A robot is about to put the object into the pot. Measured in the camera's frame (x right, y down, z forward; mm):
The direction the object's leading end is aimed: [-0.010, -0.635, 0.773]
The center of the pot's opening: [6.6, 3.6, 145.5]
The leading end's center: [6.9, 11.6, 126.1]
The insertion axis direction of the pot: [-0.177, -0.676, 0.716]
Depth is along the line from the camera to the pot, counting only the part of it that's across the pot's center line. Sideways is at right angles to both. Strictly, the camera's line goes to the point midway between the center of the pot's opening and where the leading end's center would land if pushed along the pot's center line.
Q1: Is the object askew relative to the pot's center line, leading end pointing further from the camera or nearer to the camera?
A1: Further

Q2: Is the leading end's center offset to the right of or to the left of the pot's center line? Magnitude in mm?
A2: Left, 1.5 mm

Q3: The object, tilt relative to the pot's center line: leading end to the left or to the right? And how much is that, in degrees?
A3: Right, 8°

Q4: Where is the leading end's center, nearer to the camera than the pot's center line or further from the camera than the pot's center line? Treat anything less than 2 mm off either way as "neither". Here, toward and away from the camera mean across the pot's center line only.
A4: Nearer
